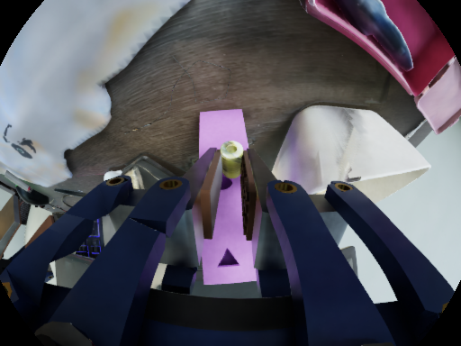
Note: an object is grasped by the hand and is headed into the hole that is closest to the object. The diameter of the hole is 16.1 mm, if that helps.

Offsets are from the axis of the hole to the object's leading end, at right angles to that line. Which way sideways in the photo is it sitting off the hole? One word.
right
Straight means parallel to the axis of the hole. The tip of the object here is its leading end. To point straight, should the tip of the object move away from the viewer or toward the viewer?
away
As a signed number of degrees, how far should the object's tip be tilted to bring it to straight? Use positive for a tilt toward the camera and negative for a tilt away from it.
-5°
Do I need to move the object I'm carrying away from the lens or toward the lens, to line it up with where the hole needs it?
I need to move it toward the lens.
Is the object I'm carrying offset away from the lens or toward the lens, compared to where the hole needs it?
It's offset away from the lens.
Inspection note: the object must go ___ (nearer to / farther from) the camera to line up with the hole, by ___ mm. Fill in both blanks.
Nearer to, 2 mm
